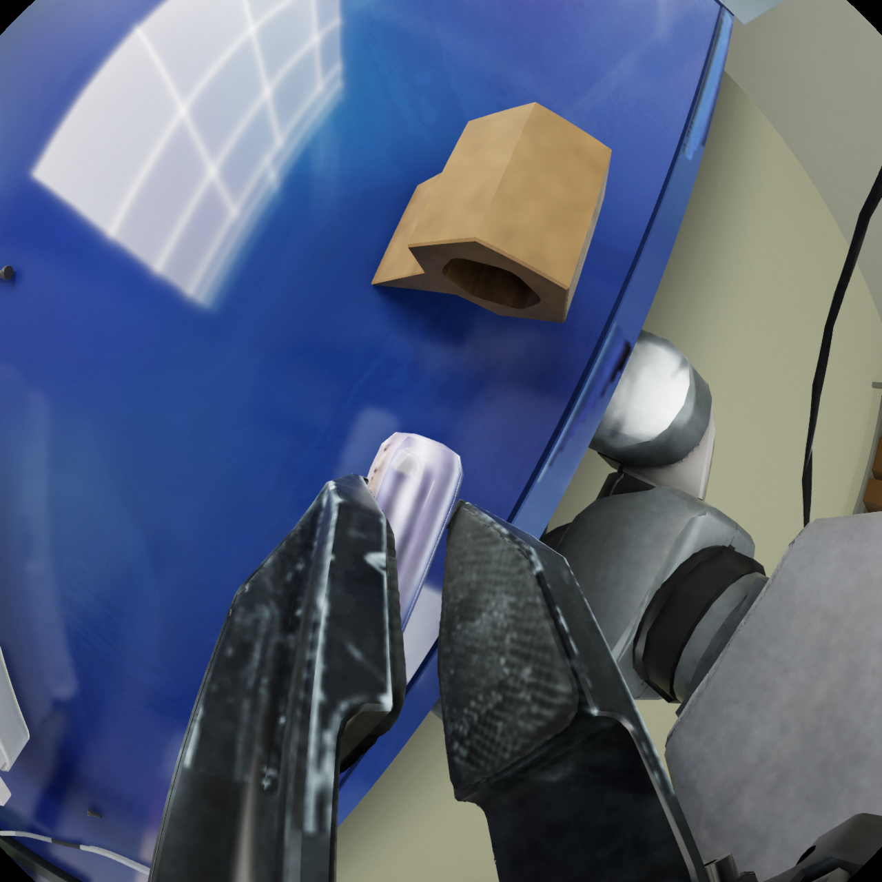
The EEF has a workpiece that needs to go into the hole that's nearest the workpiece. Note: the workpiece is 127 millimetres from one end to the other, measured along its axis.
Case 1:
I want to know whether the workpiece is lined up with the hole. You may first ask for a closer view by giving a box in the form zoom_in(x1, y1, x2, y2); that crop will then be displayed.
zoom_in(300, 160, 670, 530)
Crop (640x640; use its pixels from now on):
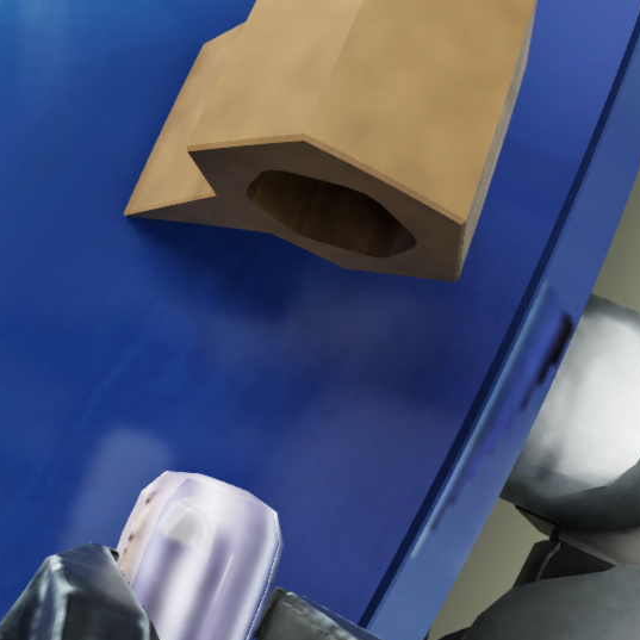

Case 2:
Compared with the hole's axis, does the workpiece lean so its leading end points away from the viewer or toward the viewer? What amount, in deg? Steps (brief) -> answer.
If it were straight, the workpiece would be seen about 93° from end-on
It's seen about 88° from end-on
Its rear end leans 93 - 88 = 5° toward the viewer, so its leading end points away from the viewer
Final answer: 5 deg away

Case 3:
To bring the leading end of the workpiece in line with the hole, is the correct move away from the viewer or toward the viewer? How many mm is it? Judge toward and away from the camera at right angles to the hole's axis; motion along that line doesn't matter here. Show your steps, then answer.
Leading end at (224, 483), hole at (329, 216)
Gap along the axis ≈ 33.7 mm
Pushed straight in, it lands at (331, 209)
Its miss has a component of 7.7 px toward the viewer
Scale that way ≈ 2.95 px/mm
Offset = 7.7 / 2.95 = 2.6 mm
Final answer: 2.6 mm away

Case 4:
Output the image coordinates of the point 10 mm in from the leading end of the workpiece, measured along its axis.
(192, 568)

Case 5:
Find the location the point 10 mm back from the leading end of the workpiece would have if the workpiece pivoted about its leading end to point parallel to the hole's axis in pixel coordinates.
(192, 567)
